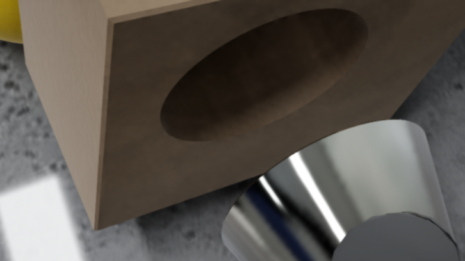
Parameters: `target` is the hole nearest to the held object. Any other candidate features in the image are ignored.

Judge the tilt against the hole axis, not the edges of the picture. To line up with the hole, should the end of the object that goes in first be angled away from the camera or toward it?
toward
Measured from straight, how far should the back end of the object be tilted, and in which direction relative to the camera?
9°, away from the camera
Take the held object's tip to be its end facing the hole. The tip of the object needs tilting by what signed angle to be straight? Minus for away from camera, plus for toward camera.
+9°
